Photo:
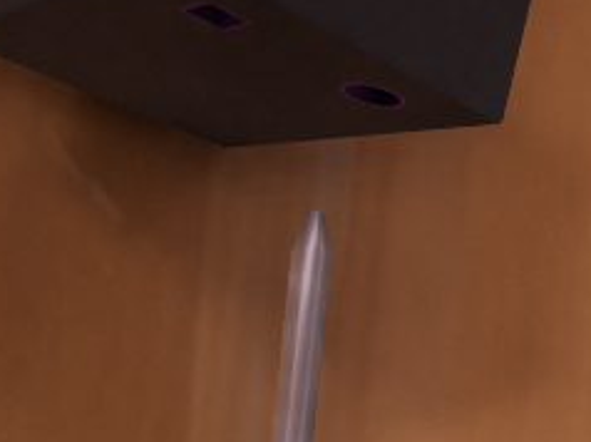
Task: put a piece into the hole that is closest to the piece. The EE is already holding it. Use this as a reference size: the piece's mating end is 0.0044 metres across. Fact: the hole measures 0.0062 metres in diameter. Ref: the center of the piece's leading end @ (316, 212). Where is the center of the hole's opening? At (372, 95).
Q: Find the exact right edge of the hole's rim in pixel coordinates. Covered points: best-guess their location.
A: (400, 102)
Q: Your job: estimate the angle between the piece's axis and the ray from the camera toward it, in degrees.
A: 73.8°
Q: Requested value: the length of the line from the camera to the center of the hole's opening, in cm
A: 12.1 cm
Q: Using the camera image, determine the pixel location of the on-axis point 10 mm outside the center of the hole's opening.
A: (352, 189)
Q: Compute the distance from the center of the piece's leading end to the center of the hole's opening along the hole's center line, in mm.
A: 14 mm
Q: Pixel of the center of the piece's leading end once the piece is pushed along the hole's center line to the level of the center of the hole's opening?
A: (345, 73)
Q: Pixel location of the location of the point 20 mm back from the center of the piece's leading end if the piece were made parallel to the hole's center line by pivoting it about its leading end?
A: (277, 399)
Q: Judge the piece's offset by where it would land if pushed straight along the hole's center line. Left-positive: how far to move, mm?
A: -3 mm
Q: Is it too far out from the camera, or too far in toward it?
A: Too far in toward the camera, 5 mm.
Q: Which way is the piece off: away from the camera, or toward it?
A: toward
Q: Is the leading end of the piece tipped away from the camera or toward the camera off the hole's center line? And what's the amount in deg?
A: Away, 6.5°
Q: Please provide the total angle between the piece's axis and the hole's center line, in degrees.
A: 8.8°
